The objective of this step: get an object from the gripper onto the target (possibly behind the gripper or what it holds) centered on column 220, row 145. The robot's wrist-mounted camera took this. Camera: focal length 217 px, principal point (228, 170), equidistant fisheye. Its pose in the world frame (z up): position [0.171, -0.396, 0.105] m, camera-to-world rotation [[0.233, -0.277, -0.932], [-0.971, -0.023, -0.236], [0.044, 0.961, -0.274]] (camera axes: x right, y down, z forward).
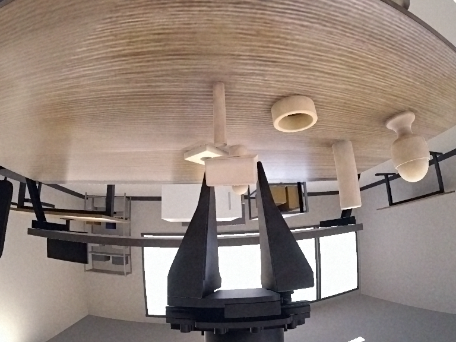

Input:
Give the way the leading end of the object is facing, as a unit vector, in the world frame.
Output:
[0.38, 0.13, -0.92]
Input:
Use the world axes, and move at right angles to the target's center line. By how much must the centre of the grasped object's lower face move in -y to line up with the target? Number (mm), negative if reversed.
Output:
-6.8
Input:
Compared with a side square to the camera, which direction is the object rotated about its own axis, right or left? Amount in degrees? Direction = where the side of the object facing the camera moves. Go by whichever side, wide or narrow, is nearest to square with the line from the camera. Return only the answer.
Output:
Left, 10°
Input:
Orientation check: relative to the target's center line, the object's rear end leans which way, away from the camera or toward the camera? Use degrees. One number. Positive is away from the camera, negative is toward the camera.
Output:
23
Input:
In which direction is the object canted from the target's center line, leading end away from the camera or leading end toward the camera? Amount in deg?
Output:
Toward, 23°
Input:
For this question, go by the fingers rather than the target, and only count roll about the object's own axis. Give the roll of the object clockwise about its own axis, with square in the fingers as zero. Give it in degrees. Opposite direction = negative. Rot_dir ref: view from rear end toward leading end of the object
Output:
-9
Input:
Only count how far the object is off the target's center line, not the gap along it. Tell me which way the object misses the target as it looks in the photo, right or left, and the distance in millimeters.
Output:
Right, 7.7 millimeters
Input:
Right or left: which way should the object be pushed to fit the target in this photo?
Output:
It should be pushed to the left.
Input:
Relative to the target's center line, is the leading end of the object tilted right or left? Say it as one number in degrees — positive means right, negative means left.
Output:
-2
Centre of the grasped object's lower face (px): (232, 156)
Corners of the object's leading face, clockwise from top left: (203, 160), (215, 156), (258, 153), (255, 157)
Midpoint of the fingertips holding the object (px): (235, 167)
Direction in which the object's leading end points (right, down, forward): [-0.07, -0.99, -0.13]
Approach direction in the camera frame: [-0.04, -0.96, 0.27]
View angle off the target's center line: 67°
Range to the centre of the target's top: 14.3 cm
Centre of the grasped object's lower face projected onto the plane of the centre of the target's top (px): (232, 143)
